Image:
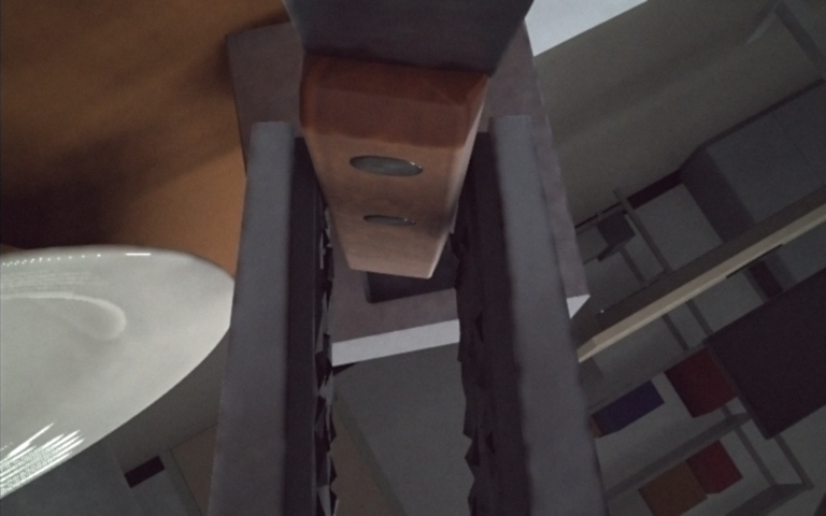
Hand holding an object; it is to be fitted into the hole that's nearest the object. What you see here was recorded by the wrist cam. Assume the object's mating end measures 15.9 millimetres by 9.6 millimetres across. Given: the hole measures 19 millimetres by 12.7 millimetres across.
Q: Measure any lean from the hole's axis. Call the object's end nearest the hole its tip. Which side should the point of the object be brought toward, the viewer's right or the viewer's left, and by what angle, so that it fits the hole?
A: The viewer's right, 3°
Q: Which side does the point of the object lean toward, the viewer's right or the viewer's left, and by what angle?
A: The viewer's left, 3°
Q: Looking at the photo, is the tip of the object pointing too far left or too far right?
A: It's pointing too far left.
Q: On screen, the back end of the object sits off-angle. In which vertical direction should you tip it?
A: Up
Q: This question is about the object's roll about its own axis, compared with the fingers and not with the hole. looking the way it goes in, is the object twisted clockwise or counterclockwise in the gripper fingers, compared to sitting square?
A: clockwise
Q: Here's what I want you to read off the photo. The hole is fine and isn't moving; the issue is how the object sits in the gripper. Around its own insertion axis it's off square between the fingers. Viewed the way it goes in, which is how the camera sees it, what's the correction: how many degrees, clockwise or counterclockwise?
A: 9 degrees counterclockwise
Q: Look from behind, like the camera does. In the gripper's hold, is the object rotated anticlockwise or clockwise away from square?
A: It's rotated clockwise by 9 degrees.
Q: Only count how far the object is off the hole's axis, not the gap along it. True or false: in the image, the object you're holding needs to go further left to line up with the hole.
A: False
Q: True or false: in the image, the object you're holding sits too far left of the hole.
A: True
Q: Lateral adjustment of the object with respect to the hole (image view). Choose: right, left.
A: Right
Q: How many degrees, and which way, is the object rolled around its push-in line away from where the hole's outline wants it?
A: 18° clockwise.
